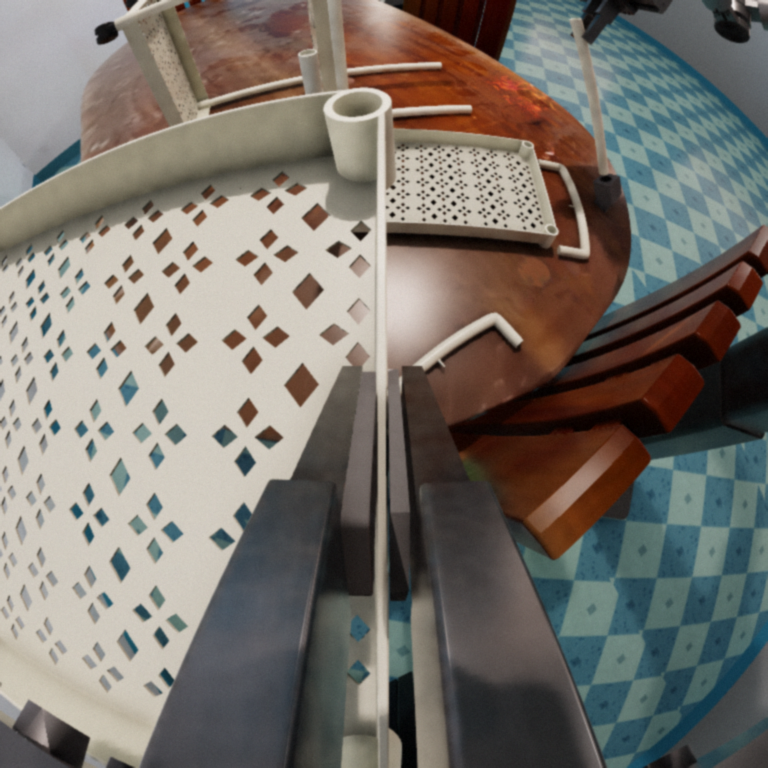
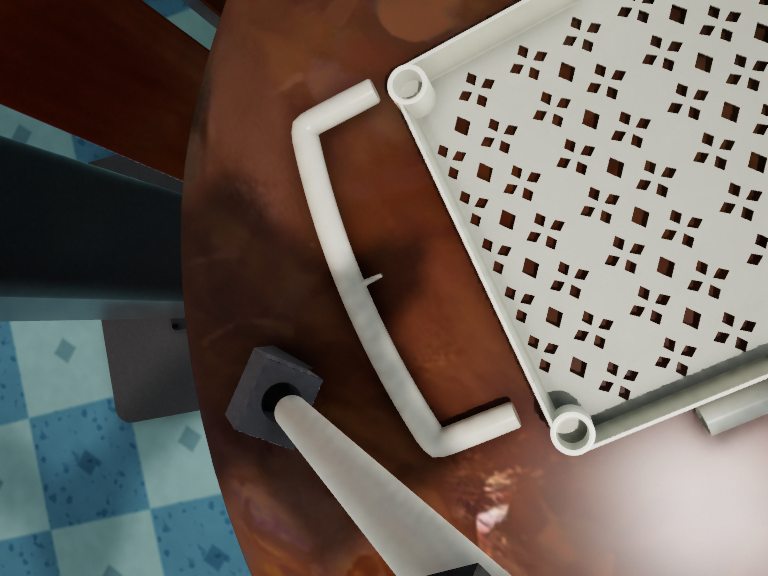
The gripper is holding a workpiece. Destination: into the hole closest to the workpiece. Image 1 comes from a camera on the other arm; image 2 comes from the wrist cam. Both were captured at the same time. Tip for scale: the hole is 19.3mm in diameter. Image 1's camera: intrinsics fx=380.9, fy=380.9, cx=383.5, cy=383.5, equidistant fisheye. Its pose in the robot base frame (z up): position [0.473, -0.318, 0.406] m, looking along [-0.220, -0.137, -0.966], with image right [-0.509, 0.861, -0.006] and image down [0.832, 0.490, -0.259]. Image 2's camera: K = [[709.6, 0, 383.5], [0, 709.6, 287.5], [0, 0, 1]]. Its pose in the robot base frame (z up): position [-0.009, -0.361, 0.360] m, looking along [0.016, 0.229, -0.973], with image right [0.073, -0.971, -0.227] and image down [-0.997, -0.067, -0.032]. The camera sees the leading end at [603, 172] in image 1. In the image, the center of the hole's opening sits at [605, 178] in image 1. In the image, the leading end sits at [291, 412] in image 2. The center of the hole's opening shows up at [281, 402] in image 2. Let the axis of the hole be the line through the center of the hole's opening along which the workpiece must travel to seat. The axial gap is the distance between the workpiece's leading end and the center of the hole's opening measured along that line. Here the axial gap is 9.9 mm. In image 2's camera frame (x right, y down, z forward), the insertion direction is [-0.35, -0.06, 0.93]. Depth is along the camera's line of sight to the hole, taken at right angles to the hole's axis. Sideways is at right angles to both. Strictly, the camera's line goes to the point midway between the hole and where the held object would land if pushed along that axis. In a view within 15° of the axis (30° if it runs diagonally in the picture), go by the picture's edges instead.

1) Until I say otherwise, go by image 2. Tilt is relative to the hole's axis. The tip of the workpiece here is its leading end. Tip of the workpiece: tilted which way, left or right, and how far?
4° to the right

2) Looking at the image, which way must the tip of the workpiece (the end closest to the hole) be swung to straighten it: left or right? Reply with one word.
left

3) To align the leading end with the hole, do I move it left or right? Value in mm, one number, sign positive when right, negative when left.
-2.2

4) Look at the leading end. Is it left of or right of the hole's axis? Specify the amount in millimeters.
Right, 2.2 mm

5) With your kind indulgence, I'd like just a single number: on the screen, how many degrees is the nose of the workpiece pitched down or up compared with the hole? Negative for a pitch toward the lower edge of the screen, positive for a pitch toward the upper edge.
-4°

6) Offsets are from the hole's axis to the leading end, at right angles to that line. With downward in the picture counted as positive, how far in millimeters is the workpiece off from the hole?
+2.4 mm
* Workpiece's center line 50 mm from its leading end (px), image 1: [600, 145]
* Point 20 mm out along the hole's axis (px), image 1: [604, 167]
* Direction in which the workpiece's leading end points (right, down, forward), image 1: [0.44, 0.46, 0.77]
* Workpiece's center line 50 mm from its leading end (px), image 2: [311, 433]
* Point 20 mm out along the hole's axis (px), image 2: [291, 412]
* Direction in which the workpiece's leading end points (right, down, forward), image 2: [-0.28, 0.00, 0.96]
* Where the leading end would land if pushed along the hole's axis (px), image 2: [286, 407]
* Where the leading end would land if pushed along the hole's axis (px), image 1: [604, 178]
